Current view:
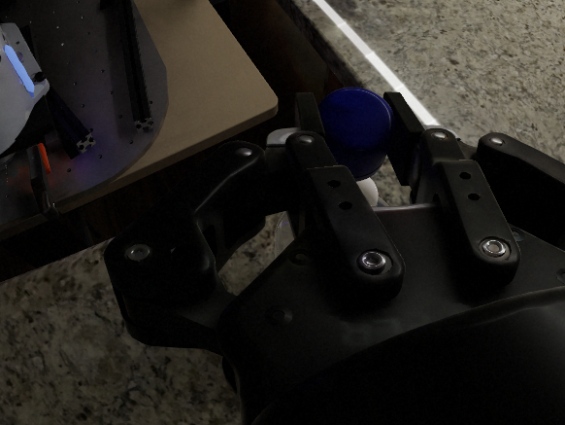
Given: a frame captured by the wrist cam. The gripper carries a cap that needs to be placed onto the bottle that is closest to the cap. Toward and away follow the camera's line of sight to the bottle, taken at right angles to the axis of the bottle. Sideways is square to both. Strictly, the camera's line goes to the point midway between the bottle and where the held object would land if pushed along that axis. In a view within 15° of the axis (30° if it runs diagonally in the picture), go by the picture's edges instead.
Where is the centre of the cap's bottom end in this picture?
(348, 148)
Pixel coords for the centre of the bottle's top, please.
(351, 193)
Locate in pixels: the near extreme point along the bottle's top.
(343, 217)
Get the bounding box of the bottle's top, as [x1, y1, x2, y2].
[324, 169, 377, 218]
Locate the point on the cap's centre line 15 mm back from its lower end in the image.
(353, 128)
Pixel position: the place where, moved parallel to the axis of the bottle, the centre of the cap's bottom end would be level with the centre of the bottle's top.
(337, 184)
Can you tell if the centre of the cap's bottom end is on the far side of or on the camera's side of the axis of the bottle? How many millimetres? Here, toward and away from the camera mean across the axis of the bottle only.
2.2 mm to the far side
